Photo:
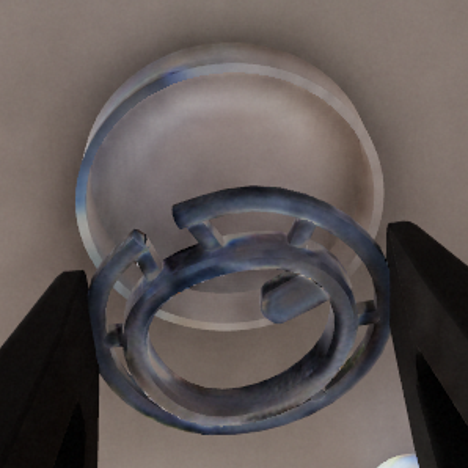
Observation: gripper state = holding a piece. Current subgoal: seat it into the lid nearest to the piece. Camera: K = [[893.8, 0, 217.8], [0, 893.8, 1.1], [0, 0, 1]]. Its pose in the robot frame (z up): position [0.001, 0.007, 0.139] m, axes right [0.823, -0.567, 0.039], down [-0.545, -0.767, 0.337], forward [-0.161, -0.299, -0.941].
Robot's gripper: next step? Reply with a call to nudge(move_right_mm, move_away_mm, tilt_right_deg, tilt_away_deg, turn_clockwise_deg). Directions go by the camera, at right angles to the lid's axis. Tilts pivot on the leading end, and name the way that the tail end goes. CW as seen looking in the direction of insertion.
nudge(0.7, 1.9, 0, -7, 0)
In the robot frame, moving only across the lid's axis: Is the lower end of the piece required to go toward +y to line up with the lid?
no
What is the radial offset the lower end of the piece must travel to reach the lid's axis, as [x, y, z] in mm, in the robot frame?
[-0.3, -2.0, 0.0]
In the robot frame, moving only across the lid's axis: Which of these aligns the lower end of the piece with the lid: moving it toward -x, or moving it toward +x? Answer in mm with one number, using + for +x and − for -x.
-0.3
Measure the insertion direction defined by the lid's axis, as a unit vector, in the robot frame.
[0.00, 0.00, -1.00]
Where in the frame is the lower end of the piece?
[234, 311]
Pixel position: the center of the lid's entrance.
[230, 204]
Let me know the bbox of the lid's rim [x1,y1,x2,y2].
[85, 73, 374, 323]
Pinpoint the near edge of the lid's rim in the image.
[218, 72]
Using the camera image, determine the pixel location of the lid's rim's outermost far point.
[241, 323]
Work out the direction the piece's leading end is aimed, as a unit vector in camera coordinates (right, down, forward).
[-0.05, -0.44, 0.90]
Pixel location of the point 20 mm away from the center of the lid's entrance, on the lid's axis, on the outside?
[238, 287]
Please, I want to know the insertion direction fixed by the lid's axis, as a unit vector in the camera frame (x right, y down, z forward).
[-0.04, -0.34, 0.94]
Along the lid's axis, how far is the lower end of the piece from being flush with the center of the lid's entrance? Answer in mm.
27.0 mm
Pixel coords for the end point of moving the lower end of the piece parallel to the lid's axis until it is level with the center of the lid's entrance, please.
[224, 194]
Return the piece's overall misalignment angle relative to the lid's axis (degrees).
7°
